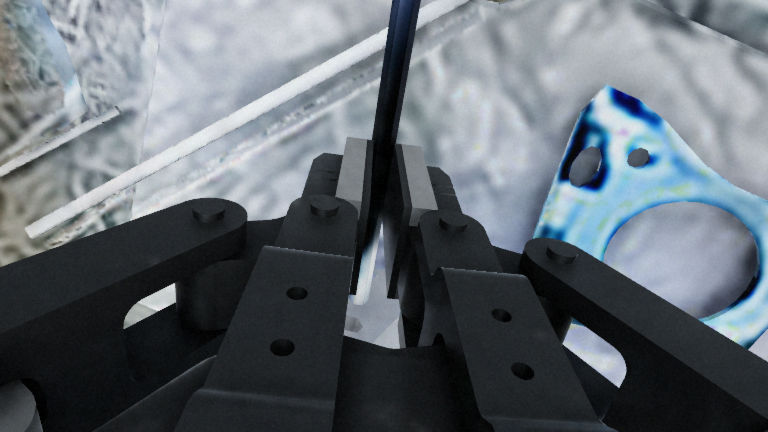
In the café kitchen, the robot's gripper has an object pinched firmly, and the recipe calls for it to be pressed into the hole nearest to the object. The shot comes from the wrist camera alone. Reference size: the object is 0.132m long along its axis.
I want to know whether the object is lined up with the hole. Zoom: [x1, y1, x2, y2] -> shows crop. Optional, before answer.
[320, 200, 490, 370]
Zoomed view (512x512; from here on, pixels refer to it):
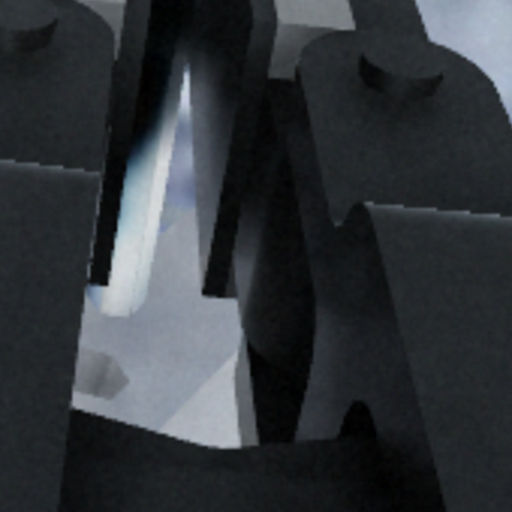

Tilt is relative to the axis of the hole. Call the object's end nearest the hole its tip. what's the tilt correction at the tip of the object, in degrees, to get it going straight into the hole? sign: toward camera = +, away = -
+5°

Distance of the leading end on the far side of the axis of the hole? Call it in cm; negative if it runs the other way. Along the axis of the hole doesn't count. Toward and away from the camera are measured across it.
0.5
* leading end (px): x=115, y=297
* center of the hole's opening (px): x=94, y=373
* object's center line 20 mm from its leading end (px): x=141, y=140
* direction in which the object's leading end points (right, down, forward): [-0.15, 0.83, 0.55]
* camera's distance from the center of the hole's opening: 15.7 cm
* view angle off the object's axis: 47°
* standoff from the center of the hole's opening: 0.6 cm
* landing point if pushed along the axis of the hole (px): x=100, y=338
